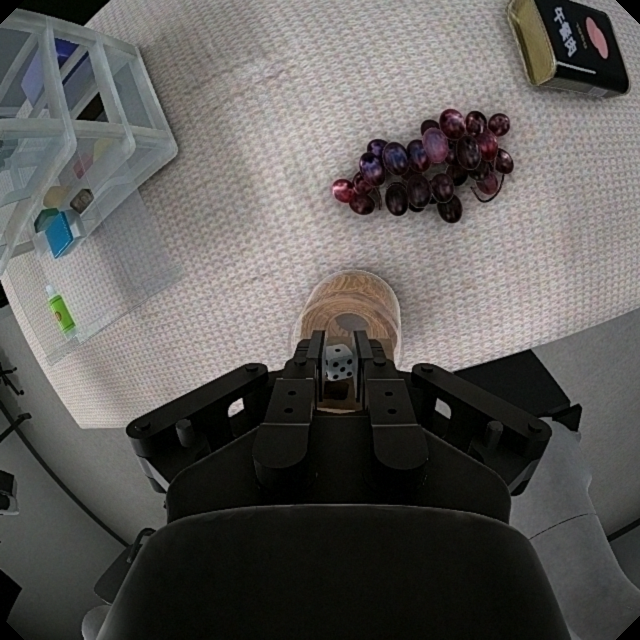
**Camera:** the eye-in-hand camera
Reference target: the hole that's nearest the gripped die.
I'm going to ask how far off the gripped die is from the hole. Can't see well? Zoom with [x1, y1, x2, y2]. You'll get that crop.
[290, 320, 390, 420]
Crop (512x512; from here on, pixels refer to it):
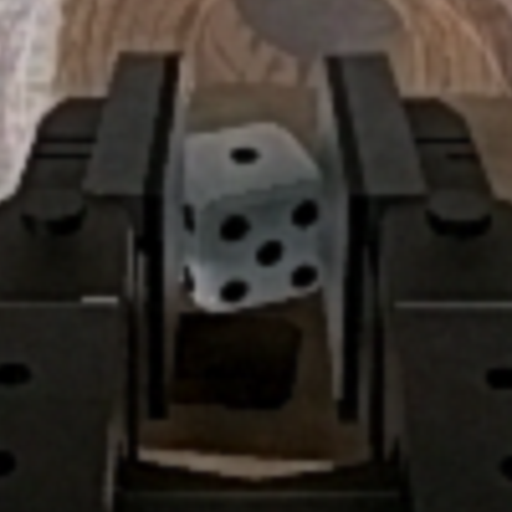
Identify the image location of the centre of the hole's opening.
[222, 359]
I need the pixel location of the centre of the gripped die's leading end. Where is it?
[243, 274]
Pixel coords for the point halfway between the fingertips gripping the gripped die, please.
[252, 166]
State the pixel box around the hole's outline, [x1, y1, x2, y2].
[135, 310, 304, 412]
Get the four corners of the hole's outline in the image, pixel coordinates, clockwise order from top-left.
[161, 310], [304, 320], [290, 412], [135, 399]
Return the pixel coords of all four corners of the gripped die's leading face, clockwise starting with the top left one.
[160, 252], [280, 228], [330, 297], [203, 325]
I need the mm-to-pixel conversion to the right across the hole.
9.4
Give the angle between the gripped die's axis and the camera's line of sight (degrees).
55
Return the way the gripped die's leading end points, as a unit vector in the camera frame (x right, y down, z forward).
[0.02, 0.91, 0.42]
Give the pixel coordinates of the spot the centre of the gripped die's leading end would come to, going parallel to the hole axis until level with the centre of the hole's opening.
[243, 307]
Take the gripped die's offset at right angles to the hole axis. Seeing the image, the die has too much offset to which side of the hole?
The right
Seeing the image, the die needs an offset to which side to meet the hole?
The left
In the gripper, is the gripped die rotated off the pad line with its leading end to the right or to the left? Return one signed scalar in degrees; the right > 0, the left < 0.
0
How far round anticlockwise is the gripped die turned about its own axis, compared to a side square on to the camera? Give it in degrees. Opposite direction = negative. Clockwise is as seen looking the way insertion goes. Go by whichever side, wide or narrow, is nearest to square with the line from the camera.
21
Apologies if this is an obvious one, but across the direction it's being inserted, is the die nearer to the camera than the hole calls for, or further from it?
further
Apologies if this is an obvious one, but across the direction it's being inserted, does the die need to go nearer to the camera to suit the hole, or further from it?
nearer
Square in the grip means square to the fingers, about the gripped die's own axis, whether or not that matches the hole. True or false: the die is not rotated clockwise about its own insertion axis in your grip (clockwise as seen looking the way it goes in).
True
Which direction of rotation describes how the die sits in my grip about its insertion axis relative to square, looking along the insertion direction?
Counterclockwise
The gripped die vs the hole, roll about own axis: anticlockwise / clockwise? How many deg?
27 degrees anticlockwise
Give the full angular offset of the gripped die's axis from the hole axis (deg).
1
